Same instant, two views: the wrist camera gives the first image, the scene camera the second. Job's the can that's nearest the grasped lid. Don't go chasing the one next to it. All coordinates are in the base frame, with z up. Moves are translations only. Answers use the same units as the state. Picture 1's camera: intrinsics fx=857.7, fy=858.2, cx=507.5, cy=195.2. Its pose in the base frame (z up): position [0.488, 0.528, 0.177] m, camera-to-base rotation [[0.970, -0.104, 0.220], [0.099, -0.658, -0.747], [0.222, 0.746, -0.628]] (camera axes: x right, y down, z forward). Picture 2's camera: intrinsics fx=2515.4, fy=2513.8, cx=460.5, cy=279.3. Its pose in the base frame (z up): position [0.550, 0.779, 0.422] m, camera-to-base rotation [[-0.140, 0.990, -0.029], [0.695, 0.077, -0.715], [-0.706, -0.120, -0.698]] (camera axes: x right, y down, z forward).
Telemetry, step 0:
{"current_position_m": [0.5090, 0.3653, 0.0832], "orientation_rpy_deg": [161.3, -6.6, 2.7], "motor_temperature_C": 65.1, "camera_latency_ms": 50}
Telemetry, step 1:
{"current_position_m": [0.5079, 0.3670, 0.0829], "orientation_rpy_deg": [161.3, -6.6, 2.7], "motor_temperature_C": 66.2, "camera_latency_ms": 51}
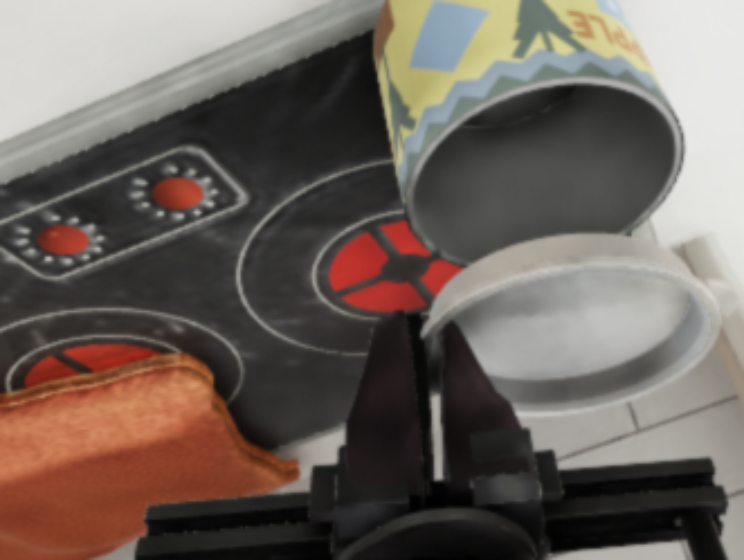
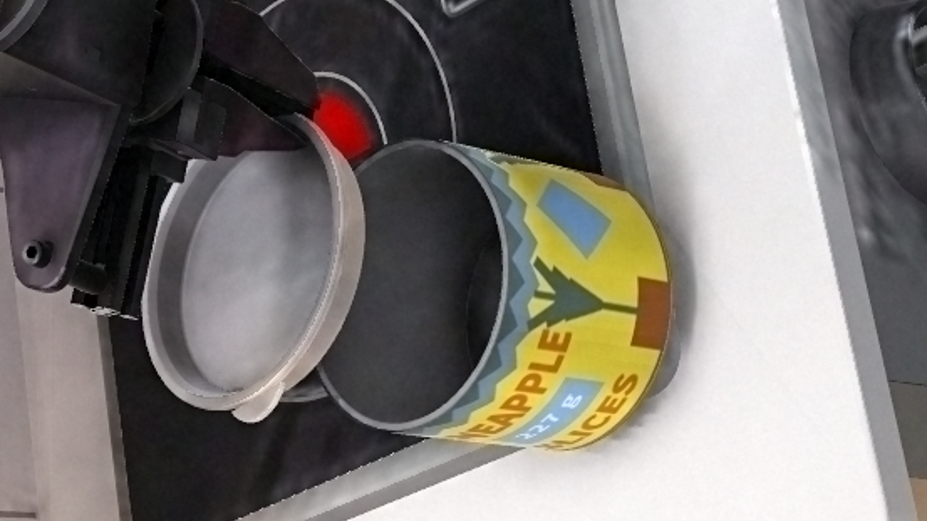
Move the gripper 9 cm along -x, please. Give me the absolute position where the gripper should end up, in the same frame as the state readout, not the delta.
[0.4179, 0.3670, 0.0829]
